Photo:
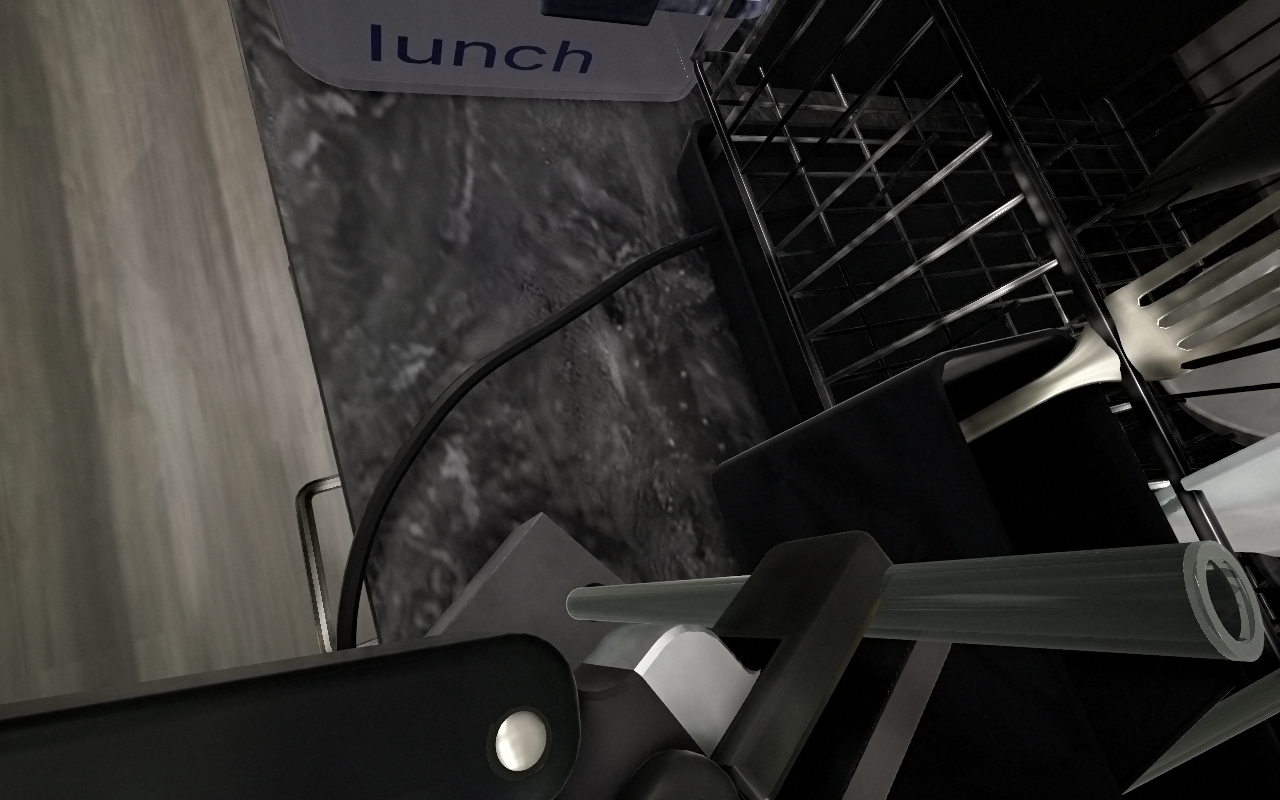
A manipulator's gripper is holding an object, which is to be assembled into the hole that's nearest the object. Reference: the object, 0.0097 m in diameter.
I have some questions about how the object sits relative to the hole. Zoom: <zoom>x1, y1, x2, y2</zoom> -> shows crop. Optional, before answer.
<zoom>510, 560, 630, 680</zoom>
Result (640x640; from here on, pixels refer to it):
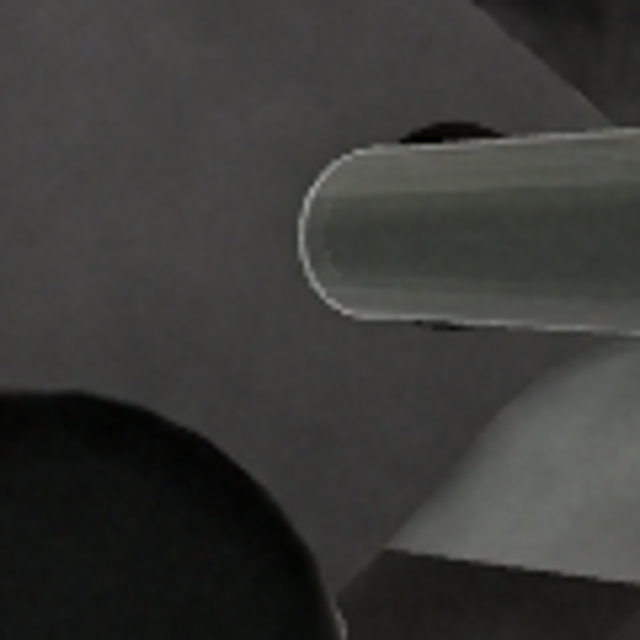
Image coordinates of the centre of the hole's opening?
(453, 224)
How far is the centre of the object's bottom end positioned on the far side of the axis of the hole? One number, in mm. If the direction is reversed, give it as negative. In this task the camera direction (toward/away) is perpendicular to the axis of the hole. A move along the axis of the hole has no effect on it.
-5.6
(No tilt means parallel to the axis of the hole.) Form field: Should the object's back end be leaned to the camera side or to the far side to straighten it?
The back end should be leaned 4.1° to the camera side.
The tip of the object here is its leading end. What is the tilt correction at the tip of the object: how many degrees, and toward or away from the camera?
4.1° away from the camera
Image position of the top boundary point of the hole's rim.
(456, 121)
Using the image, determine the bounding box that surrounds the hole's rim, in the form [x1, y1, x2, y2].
[358, 121, 546, 330]
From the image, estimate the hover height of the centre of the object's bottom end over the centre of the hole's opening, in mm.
2.2 mm
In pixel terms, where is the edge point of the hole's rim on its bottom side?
(451, 330)
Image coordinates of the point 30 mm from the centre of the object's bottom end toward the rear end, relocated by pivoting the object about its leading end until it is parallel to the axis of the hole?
(536, 232)
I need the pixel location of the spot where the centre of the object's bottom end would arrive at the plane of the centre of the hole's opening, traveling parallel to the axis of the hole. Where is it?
(365, 232)
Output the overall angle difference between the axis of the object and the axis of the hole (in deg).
4.1°
